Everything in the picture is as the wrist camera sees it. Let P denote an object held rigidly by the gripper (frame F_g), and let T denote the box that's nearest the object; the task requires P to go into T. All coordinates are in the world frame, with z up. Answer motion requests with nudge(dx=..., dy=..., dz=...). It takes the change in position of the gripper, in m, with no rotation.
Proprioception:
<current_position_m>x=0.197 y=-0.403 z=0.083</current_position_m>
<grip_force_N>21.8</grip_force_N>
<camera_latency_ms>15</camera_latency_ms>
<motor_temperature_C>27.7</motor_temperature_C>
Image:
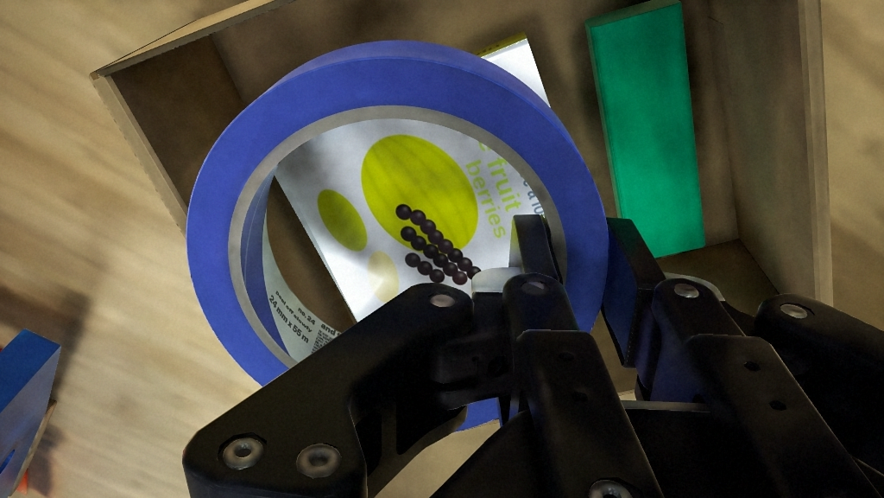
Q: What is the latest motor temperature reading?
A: 27.7 C
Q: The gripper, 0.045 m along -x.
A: nudge(dx=-0.045, dy=0.000, dz=0.000)
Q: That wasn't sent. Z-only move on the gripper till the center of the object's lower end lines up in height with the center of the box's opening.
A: nudge(dx=0.000, dy=0.000, dz=-0.004)
